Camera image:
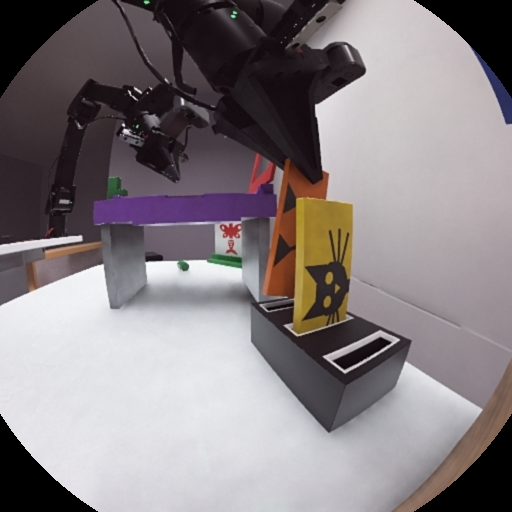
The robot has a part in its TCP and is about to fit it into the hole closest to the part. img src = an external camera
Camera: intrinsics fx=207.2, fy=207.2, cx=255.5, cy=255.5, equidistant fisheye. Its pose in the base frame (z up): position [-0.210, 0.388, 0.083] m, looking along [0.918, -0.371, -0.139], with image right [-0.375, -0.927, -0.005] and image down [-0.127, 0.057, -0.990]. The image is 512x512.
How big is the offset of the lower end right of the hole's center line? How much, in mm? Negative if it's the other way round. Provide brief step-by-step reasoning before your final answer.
Lower end at (286, 295), hole at (290, 303)
Gap along the axis ≈ 6.1 mm
Pushed straight in, it lands at (286, 303)
Its miss has a component of 4.0 px left
Scale that way ≈ 1.44 px/mm
Offset = 4.0 / 1.44 = 2.8 mm
Final answer: -2.8

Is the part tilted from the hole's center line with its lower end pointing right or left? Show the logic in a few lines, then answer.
Lower end at (286, 295)
50 mm back along its center line: (300, 223)
If it were straight, that would be at (287, 221)
The difference has a component of 12.4 px right
At about 1.51 px/mm, that's 12.4 / 1.51 = 8.2 mm
Its top leans asin(8.2 / 50) = 9° that way, so its lower end points left
Final answer: Left

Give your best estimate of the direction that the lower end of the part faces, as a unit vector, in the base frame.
[-0.01, 0.20, -0.98]

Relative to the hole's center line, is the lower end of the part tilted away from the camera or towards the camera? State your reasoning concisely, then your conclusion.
If it were straight, the part would be seen about 71° from end-on
It's seen about 78° from end-on
Its top leans 78 - 71 = 7° away from the camera, so its lower end points towards the camera
Final answer: Towards

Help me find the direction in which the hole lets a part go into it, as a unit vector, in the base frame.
[0.00, 0.00, -1.00]

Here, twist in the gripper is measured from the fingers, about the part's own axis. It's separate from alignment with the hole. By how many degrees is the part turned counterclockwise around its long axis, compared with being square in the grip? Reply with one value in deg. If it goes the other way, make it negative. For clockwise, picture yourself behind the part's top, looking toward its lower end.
-1
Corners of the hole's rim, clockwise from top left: (262, 305), (307, 297), (316, 301), (268, 310)
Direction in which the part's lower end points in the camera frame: [-0.18, 0.98, 0.05]
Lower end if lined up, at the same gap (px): (290, 295)
